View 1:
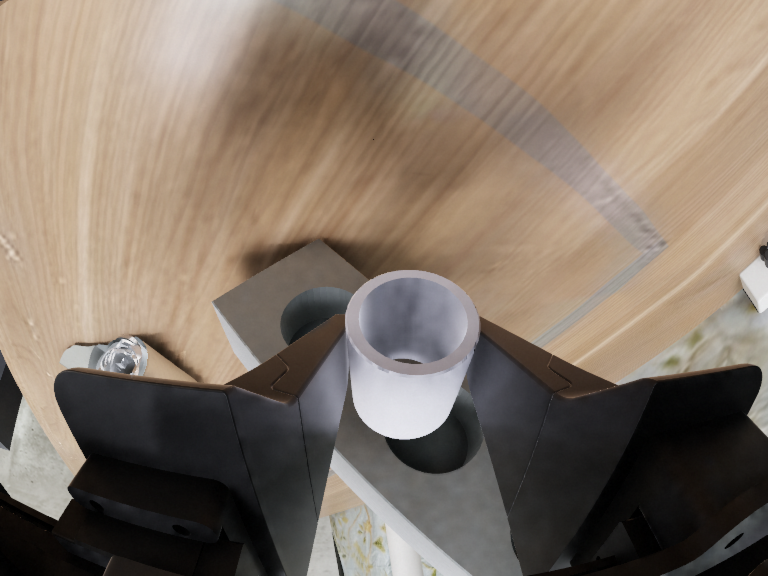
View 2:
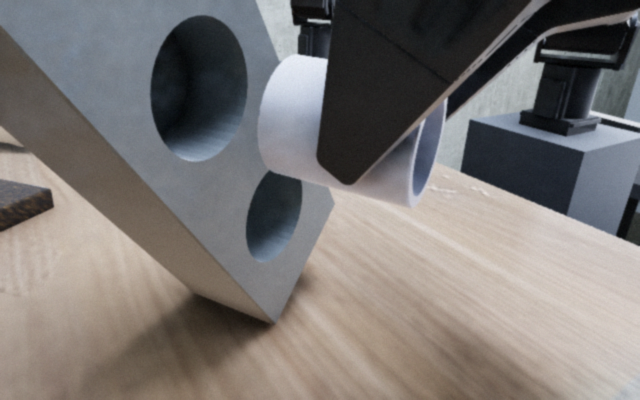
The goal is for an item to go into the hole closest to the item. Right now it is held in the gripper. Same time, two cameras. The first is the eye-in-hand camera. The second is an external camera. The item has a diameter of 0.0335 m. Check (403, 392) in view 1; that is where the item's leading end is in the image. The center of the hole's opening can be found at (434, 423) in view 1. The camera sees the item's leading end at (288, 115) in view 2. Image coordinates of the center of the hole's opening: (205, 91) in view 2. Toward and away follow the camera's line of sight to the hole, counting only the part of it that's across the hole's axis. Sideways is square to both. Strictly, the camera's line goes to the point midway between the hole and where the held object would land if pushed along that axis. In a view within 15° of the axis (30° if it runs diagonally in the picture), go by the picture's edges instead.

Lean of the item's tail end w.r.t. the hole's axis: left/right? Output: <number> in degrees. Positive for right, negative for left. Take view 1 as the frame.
-3.4
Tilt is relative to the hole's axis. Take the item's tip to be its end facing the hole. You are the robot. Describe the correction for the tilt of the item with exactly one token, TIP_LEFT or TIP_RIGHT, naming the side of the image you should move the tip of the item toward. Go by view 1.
TIP_LEFT
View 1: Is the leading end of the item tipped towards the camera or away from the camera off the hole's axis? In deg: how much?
towards, 0.6°
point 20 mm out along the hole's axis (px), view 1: (446, 402)
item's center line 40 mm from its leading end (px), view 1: (413, 318)
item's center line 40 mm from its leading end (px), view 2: (426, 144)
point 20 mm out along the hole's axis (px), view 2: (266, 101)
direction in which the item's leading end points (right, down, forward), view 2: [-0.90, -0.25, 0.36]
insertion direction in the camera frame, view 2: [-0.88, -0.23, 0.42]
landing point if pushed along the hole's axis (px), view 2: (235, 105)
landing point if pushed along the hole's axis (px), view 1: (397, 413)
